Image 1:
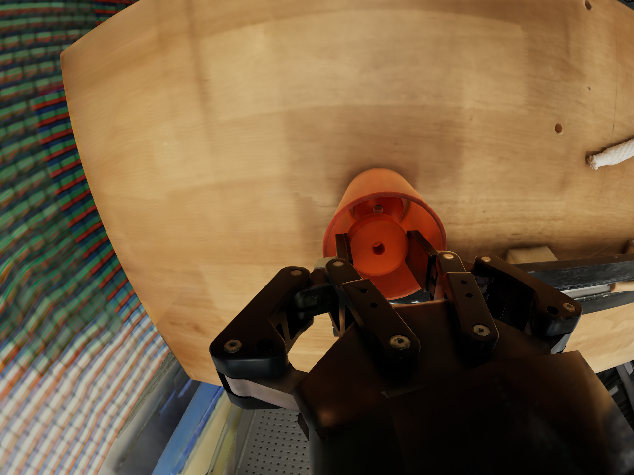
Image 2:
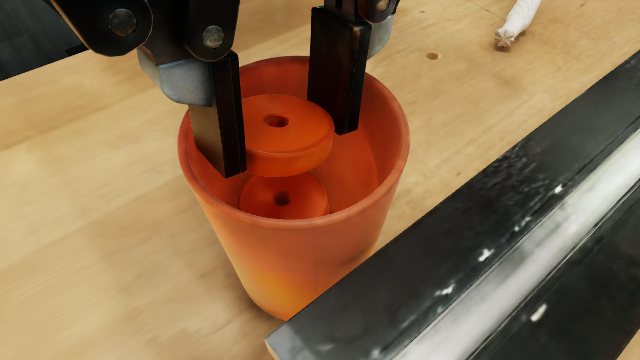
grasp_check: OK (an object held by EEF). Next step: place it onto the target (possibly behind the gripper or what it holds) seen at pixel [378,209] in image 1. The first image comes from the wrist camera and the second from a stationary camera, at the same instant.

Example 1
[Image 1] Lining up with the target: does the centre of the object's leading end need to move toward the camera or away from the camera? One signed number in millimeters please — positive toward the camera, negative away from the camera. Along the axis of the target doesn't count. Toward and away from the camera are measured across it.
3.9

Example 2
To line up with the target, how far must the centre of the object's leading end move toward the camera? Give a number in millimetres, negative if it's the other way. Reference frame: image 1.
3.9

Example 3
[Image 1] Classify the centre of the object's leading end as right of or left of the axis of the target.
Left

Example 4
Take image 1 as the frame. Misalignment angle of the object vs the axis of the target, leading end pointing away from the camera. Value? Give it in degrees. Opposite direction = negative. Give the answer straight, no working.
7
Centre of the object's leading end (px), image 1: (375, 241)
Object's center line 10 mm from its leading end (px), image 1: (378, 248)
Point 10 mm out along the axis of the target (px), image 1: (379, 216)
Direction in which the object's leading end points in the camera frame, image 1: [0.00, -0.38, 0.93]
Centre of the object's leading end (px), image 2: (275, 144)
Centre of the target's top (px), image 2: (282, 197)
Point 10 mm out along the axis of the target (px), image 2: (280, 182)
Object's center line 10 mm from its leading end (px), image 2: (275, 119)
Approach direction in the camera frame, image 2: [-0.01, 0.63, 0.78]
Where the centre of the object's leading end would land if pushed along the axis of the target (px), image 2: (281, 208)
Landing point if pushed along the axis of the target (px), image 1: (374, 215)
